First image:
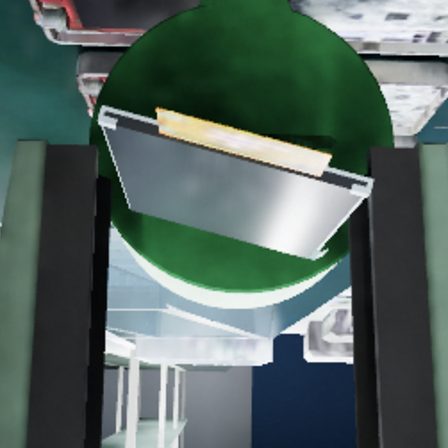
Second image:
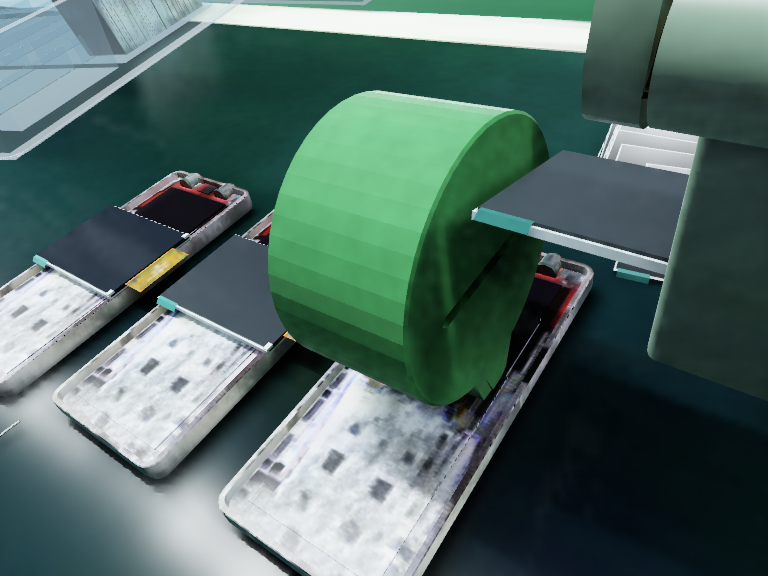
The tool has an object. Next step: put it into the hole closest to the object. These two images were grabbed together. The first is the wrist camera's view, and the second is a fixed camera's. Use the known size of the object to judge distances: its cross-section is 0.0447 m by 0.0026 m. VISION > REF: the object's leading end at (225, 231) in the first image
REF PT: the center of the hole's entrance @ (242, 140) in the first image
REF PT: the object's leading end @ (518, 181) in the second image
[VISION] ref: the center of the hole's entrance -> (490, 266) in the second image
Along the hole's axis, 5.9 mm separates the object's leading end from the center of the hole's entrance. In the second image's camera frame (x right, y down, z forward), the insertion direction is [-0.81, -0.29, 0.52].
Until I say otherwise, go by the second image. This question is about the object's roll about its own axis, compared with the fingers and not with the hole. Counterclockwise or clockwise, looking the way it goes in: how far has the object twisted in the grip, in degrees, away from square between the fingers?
clockwise, 15.0 degrees
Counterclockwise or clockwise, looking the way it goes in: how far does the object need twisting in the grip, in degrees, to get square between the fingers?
counterclockwise, 15.0 degrees
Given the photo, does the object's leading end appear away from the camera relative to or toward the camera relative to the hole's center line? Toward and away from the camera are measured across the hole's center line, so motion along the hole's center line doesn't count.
Toward
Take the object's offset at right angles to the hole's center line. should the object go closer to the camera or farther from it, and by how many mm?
farther from the camera, 13 mm
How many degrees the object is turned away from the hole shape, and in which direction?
14.0° clockwise
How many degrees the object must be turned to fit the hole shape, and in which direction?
14.0° counterclockwise
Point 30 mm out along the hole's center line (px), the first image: (248, 95)
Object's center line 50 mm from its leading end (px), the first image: (234, 170)
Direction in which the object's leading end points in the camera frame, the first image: [-0.04, 0.24, 0.97]
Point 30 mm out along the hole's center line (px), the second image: (614, 303)
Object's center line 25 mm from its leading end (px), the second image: (637, 208)
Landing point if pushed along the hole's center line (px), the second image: (493, 176)
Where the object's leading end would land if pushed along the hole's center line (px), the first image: (225, 236)
